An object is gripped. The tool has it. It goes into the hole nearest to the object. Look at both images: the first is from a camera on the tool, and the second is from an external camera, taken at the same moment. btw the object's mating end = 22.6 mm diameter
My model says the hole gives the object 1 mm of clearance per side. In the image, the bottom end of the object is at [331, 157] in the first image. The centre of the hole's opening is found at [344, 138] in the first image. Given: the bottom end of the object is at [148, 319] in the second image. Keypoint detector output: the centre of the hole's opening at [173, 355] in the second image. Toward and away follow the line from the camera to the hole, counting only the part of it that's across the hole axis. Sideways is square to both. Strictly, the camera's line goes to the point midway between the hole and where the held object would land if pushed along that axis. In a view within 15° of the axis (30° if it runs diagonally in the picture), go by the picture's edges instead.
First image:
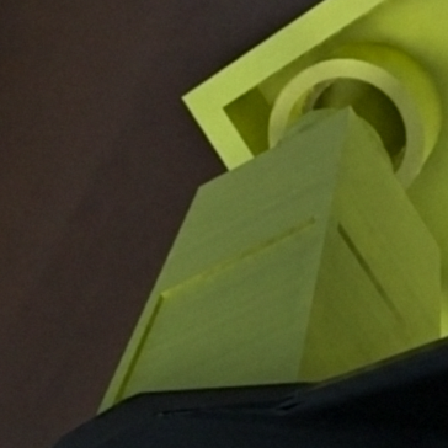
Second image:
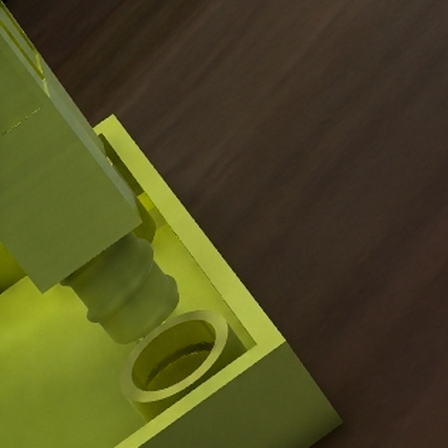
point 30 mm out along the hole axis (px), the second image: [111, 272]
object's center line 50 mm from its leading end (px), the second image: [28, 163]
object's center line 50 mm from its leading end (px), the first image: [302, 292]
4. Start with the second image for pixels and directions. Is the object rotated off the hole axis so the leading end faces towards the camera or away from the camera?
towards
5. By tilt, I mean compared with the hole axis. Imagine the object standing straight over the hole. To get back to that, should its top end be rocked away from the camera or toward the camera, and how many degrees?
Toward the camera, 12.8 degrees.
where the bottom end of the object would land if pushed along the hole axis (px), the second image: [173, 353]
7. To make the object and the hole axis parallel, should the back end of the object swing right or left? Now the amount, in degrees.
right, 0.7°
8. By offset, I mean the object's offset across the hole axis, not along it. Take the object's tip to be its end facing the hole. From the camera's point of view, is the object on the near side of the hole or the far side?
The far side.
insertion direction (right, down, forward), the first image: [0.29, -0.30, 0.91]
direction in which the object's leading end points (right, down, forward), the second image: [0.55, 0.76, 0.34]
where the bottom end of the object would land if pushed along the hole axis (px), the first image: [345, 142]
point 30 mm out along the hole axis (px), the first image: [308, 176]
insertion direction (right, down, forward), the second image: [0.46, 0.70, 0.54]
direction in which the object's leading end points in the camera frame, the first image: [0.15, -0.47, 0.87]
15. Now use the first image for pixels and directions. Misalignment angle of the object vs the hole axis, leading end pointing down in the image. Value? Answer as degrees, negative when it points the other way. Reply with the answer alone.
-9.8
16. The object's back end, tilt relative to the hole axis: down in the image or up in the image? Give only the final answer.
down
